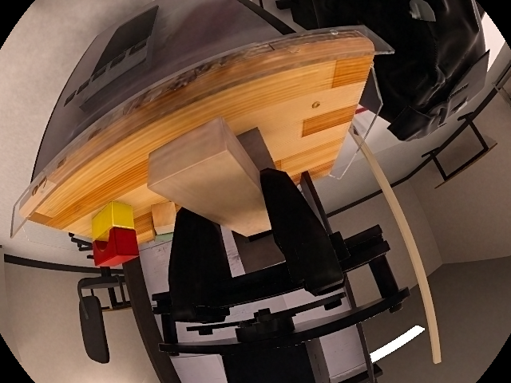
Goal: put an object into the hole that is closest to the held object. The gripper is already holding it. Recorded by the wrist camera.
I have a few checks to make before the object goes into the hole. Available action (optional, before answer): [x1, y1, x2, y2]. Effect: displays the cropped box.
[170, 130, 340, 300]
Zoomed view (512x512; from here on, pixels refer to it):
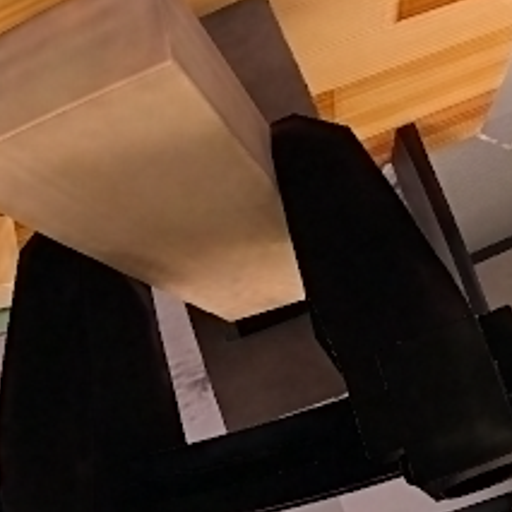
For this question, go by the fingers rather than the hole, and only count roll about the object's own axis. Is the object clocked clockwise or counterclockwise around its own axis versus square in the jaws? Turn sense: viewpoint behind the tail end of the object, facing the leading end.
clockwise
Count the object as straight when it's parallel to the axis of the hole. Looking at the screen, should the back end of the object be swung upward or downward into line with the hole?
downward
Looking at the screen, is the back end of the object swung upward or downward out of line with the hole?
upward
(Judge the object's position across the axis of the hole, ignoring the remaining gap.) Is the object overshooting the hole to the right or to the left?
right
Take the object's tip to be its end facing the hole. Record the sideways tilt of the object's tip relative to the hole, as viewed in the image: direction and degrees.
Right, 4°
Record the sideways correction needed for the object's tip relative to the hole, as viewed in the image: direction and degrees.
Left, 4°
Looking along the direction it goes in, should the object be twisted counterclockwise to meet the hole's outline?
Yes.
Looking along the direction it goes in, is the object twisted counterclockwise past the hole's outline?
No.
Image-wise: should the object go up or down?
Down
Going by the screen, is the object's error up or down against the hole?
The error is up on the screen.
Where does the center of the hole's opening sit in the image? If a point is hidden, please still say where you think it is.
(277, 286)
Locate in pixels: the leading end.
(282, 274)
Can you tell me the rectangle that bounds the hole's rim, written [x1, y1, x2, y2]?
[205, 229, 353, 343]
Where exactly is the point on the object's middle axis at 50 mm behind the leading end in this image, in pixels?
(193, 207)
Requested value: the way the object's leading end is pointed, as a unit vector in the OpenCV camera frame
[0.30, 0.34, 0.89]
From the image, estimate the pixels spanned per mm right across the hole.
4.3
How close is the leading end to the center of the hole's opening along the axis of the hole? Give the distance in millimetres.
Unclear when looking along the axis: roughly 0 to 11 mm. A look from the side would settle it.
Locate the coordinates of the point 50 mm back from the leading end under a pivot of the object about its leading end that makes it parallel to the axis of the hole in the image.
(217, 221)
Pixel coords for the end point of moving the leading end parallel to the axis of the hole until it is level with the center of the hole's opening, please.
(284, 275)
